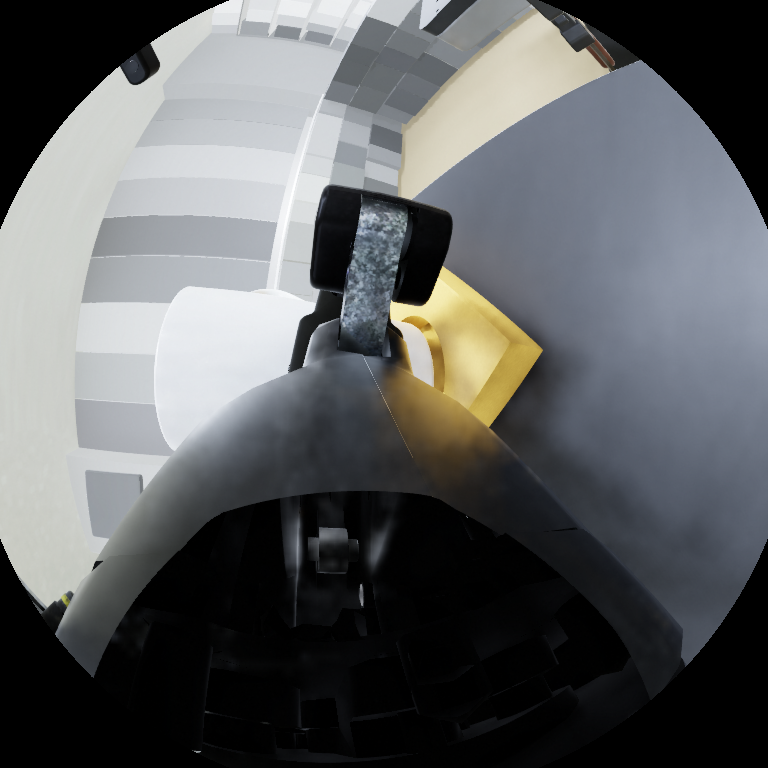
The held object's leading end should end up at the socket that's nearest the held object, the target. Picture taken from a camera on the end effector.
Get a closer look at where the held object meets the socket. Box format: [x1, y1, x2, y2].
[140, 130, 570, 560]
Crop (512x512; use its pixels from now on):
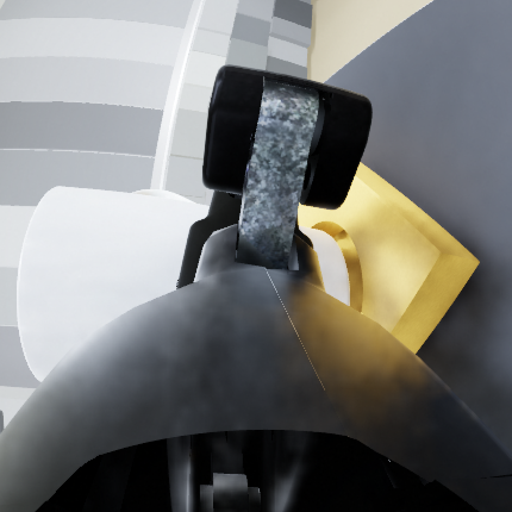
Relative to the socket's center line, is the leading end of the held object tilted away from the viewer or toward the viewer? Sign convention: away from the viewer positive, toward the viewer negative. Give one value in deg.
-3
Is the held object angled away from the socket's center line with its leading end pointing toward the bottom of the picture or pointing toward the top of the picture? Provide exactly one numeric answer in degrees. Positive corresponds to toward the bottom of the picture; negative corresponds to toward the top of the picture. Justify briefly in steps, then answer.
Leading end at (314, 300)
50 mm back along its center line: (214, 294)
If it were straight, that would be at (215, 295)
The difference has a component of 0.9 px toward the top of the picture
At about 2.23 px/mm, that's 0.9 / 2.23 = 0.4 mm
Its rear end leans asin(0.4 / 50) = 0° that way
=> 0
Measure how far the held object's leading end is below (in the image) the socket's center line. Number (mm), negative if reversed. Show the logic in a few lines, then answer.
Leading end at (314, 300), socket at (317, 294)
Gap along the axis ≈ 2.3 mm
Pushed straight in, it lands at (318, 300)
Its miss has a component of 6.5 px toward the bottom of the picture
Scale that way ≈ 1.98 px/mm
Offset = 6.5 / 1.98 = 3.3 mm
=> 3.3
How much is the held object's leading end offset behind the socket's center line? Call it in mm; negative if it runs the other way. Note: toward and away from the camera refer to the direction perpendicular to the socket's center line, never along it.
-1.2
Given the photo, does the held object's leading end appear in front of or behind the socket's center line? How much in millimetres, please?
In front, 1.2 mm
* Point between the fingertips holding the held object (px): (232, 284)
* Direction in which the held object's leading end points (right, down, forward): [0.92, 0.05, 0.38]
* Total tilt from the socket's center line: 3°
